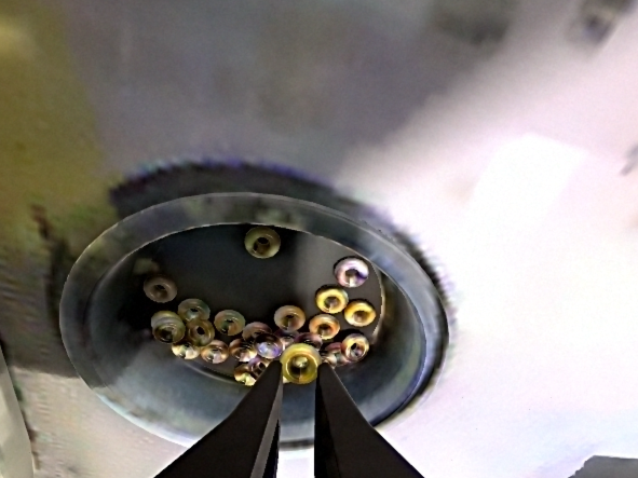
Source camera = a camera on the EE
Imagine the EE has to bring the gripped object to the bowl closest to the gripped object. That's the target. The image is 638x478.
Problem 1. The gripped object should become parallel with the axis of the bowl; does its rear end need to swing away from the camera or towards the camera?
away
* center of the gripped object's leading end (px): (300, 360)
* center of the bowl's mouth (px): (256, 364)
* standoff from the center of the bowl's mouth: 11.7 mm

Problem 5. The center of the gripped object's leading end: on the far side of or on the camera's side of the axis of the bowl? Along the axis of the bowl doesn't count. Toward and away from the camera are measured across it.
camera's side
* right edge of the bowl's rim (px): (419, 378)

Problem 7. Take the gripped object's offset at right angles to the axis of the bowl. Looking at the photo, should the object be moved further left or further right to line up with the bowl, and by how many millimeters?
Further left, 12.5 mm
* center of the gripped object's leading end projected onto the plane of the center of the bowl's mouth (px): (301, 328)
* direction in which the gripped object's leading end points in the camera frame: [0.01, -0.24, 0.97]
